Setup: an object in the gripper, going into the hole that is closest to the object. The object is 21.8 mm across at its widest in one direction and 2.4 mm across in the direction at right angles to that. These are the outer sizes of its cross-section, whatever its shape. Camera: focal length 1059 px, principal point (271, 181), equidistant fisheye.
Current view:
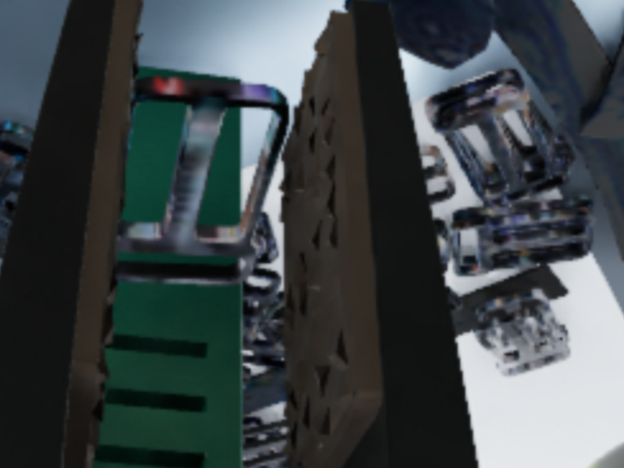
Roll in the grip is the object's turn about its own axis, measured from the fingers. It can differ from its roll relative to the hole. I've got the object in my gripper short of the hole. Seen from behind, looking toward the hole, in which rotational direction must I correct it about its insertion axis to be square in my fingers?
Clockwise

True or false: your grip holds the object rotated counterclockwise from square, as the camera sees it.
True

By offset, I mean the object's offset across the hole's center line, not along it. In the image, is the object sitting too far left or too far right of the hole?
Right

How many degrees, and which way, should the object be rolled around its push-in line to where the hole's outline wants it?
5° clockwise.

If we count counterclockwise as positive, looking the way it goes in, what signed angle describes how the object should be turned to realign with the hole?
-5°
